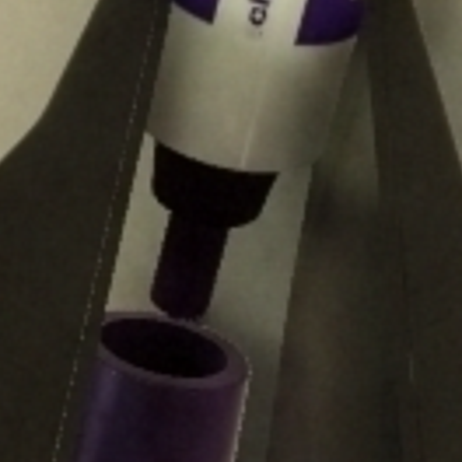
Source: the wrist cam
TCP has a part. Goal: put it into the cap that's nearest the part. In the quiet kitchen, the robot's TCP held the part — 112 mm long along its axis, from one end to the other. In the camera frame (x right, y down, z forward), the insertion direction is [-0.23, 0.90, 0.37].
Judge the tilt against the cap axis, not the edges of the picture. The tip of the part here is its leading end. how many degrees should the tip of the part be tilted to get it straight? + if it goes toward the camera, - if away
+10°
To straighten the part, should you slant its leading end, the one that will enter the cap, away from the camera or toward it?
toward
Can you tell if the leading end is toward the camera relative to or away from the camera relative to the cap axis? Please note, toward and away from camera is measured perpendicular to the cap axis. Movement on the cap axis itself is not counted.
toward
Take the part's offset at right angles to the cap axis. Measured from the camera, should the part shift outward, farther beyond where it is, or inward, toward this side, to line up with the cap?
Outward
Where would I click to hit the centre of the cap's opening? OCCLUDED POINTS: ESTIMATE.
(163,347)
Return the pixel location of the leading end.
(173,320)
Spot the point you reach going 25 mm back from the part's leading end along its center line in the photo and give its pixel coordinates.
(243,54)
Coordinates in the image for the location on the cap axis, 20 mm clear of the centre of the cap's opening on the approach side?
(217,128)
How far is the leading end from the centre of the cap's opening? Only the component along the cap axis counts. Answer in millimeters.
4 mm
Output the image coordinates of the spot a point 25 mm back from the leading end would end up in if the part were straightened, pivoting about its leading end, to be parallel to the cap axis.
(245,35)
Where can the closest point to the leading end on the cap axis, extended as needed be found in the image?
(173,305)
